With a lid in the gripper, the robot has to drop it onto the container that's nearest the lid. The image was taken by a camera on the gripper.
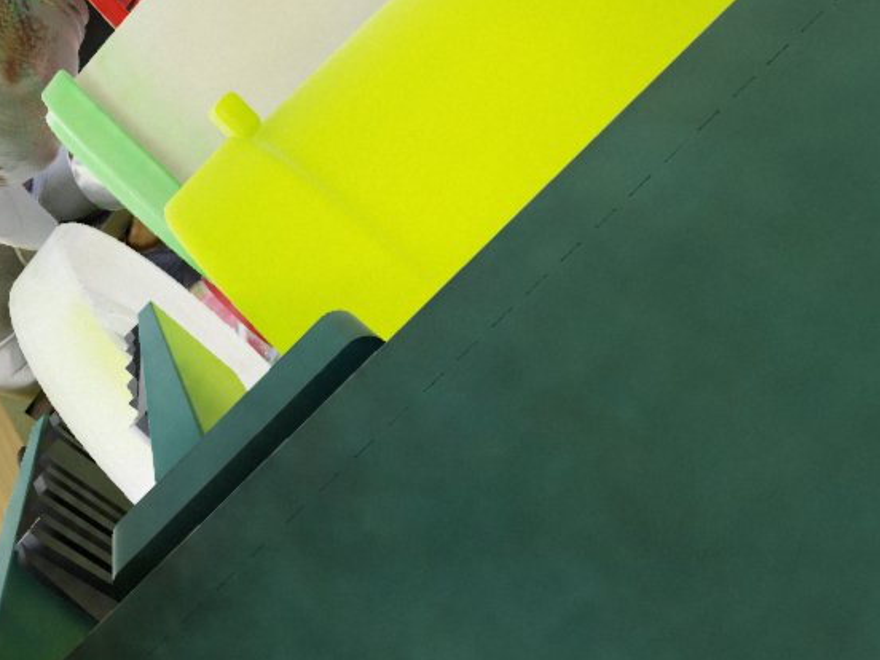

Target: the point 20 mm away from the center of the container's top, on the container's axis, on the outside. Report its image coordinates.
(283, 431)
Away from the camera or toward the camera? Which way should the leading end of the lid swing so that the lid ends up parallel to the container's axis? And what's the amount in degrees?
Away, 0.3 degrees
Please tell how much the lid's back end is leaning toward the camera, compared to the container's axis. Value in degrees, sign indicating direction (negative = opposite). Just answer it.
-0.3
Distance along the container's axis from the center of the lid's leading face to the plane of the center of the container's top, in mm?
19.1 mm
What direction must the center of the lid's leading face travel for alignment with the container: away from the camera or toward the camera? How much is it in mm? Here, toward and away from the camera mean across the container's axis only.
Hard to tell from this view: somewhere between 18.0 mm toward and 3.0 mm away. A closer look or another angle would help.
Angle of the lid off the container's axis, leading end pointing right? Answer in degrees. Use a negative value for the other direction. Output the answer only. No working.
0.5
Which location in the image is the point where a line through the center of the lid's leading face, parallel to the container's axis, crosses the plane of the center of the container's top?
(294, 333)
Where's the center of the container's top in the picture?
(337, 377)
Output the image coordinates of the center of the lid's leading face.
(245, 383)
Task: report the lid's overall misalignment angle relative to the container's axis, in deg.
0.5 degrees
